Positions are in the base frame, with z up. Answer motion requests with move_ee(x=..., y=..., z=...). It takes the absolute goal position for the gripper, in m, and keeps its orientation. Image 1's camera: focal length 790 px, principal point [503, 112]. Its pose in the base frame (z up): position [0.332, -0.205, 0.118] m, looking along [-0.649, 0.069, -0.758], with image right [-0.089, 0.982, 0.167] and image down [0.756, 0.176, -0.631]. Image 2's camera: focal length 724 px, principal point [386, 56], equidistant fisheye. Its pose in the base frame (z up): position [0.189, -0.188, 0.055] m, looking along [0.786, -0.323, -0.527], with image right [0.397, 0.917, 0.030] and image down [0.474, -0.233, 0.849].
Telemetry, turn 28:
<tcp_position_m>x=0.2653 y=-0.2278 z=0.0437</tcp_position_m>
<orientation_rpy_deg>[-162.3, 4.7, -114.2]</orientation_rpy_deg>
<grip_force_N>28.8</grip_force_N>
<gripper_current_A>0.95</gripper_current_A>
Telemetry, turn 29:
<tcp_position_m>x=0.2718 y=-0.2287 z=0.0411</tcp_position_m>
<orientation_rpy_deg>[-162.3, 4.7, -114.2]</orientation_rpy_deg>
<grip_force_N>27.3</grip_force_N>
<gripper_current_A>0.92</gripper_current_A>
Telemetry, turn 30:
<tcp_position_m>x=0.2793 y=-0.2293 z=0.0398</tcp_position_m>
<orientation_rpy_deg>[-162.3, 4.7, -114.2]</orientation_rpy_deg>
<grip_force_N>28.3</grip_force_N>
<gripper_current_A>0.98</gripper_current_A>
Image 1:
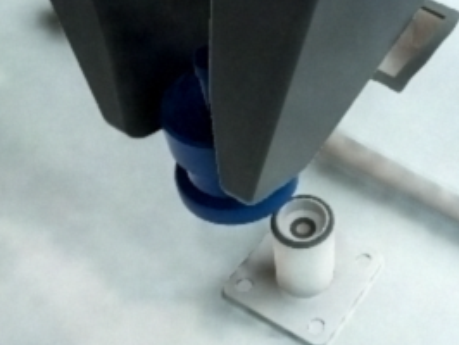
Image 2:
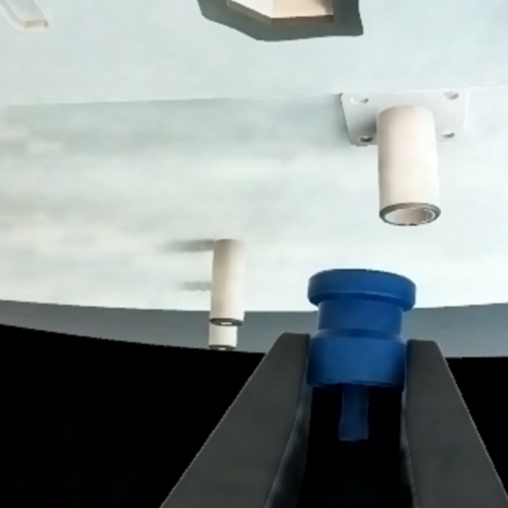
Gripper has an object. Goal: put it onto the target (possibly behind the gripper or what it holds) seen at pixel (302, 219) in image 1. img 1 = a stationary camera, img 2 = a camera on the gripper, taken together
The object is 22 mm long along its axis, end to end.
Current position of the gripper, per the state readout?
x=0.2793 y=-0.2293 z=0.0398
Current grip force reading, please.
28.3 N
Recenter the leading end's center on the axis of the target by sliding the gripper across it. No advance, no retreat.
move_ee(x=0.2788, y=-0.2218, z=0.0398)
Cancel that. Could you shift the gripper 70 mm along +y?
move_ee(x=0.2793, y=-0.1593, z=0.0398)
